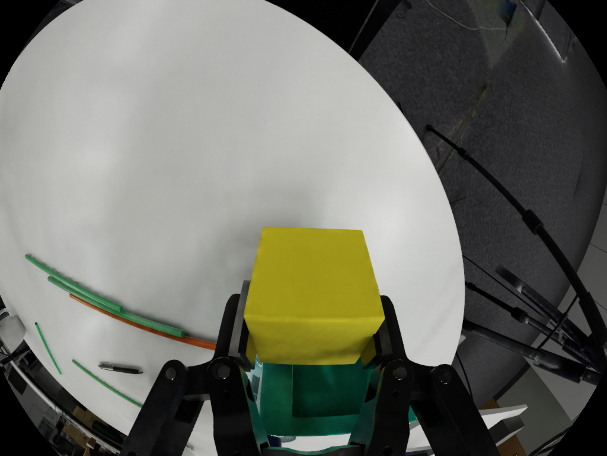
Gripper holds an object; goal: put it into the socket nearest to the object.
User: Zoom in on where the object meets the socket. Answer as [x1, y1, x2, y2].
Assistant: [190, 210, 430, 450]
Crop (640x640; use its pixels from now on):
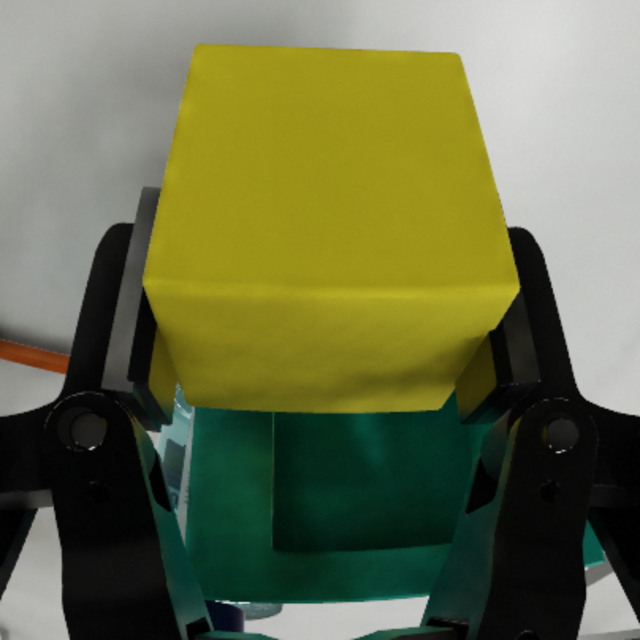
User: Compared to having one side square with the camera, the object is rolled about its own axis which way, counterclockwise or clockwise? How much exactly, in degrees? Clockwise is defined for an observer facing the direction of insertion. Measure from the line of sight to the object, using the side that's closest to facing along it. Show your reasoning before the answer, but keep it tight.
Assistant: Across its leading end, its midline runs from [198, 298] to [429, 303]
Square to the camera, that would run from [200, 288] to [430, 312]
So it's rolled about 5° counterclockwise
So: Counterclockwise, 5 degrees
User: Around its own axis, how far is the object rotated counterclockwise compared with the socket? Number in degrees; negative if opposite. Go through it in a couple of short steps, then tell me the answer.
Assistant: Across its leading end, its midline runs from [198, 298] to [429, 303]
Matched to the socket, that would run from [198, 299] to [429, 301]
So it's rolled about 1° clockwise
So: -1
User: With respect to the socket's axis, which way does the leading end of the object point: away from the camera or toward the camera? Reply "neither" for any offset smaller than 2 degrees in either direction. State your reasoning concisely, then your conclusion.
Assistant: If it were straight, the object would be seen about 27° from end-on
It's seen about 28° from end-on
Its rear end leans 28 - 27 = 1° away from the camera, so its leading end points toward the camera
So: neither
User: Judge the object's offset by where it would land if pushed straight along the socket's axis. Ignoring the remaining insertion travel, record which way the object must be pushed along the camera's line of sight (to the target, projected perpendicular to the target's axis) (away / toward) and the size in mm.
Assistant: Toward, 19.8 mm
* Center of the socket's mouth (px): [394, 432]
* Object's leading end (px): [315, 303]
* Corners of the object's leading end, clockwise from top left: [211, 205], [417, 211], [442, 411], [185, 407]
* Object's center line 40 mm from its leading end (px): [327, 187]
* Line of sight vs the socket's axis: 18 degrees
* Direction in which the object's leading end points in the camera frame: [-0.03, 0.79, 0.62]
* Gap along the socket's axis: 11.2 mm
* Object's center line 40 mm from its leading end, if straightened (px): [328, 190]
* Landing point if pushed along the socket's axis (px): [312, 325]
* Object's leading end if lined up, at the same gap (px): [403, 418]
